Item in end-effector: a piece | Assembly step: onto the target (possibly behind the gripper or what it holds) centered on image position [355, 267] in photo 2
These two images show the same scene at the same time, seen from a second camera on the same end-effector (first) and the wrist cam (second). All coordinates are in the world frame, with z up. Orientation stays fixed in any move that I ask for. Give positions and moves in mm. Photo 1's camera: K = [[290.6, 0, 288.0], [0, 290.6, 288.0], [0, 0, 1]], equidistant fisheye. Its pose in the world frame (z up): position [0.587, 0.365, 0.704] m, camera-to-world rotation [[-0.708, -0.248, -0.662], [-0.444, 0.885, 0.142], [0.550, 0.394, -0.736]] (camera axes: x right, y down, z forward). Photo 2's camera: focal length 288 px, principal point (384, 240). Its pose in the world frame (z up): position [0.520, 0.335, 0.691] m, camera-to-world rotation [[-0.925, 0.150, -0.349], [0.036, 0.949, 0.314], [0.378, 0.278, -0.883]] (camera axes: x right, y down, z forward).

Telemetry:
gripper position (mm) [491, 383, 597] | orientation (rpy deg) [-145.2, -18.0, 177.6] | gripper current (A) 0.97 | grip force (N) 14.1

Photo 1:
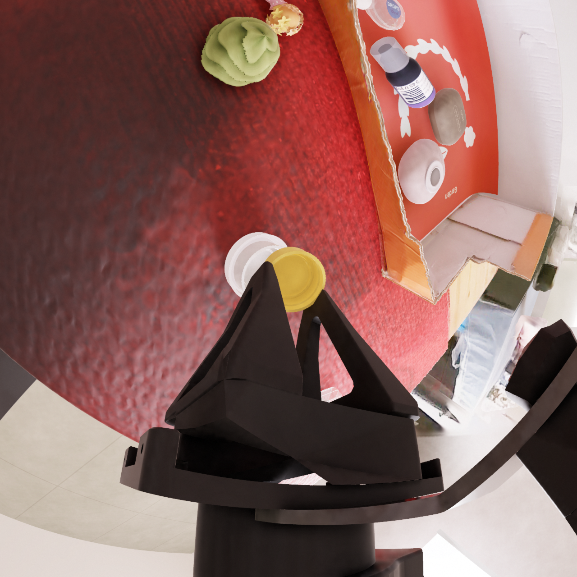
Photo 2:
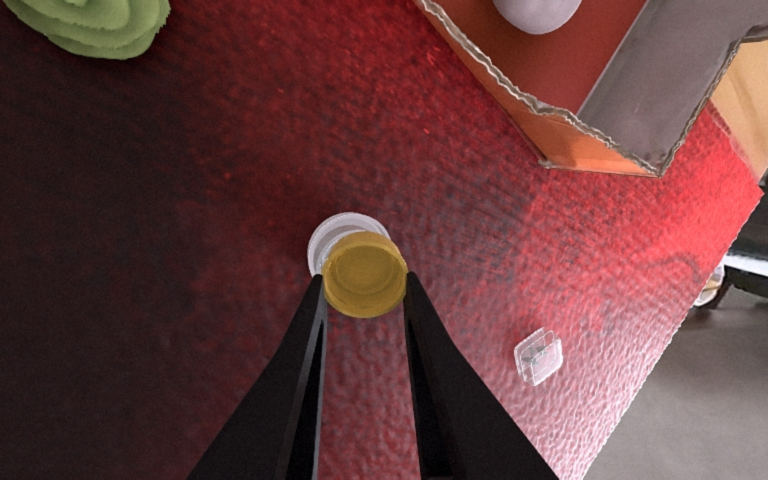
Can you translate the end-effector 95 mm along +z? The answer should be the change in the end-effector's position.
[0, 0, 95]
